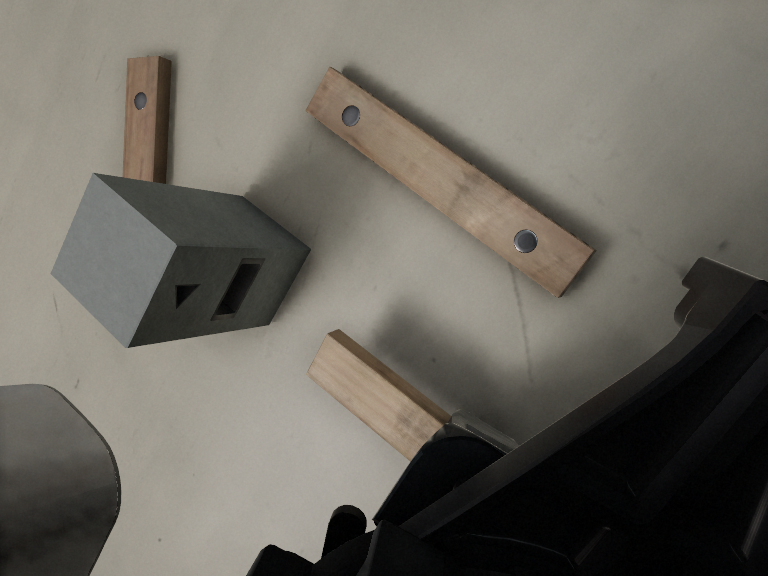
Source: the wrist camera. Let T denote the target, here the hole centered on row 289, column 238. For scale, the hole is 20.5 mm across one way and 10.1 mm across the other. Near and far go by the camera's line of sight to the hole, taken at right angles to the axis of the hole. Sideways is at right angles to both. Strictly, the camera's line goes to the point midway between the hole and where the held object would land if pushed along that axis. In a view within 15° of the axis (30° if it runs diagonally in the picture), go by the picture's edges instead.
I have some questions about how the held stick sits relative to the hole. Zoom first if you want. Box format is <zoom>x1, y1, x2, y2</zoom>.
<zoom>190, 180, 530, 520</zoom>
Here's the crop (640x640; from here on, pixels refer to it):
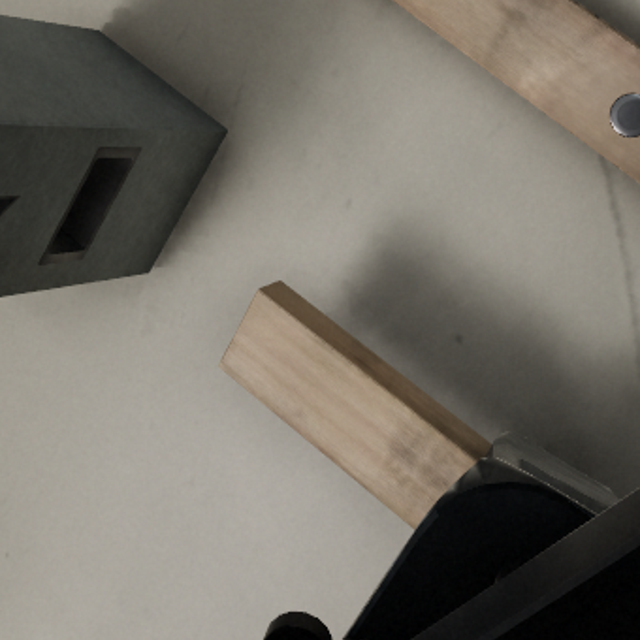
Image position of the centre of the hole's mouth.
x=90, y=205
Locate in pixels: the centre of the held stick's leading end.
x=248, y=322
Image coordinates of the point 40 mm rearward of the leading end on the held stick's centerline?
x=427, y=466
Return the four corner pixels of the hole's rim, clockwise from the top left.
x=97, y=157, x=133, y=157, x=84, y=250, x=46, y=255
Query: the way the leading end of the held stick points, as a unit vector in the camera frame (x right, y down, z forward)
[-0.77, -0.55, 0.33]
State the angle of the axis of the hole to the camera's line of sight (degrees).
60 deg
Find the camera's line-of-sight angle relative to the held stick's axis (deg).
70 deg
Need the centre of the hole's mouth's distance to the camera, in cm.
20.2 cm
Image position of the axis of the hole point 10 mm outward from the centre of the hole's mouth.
x=129, y=238
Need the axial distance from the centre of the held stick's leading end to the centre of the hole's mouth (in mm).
33.1 mm
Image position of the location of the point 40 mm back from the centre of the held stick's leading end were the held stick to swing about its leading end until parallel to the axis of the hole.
x=423, y=470
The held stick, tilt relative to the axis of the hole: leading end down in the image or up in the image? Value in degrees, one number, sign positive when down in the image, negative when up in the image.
+1
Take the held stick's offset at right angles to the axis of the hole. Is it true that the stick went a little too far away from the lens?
Yes
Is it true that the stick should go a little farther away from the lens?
No
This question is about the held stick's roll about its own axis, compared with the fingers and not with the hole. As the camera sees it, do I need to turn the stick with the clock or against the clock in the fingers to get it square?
with
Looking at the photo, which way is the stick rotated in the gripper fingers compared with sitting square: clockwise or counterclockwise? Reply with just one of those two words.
counterclockwise
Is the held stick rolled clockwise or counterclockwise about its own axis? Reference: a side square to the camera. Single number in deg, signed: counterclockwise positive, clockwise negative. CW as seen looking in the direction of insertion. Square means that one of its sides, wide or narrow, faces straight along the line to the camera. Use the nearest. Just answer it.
+33
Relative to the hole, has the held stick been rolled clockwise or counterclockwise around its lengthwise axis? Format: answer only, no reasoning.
counterclockwise
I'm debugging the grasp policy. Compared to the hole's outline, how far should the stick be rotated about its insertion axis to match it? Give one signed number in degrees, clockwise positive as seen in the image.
7°
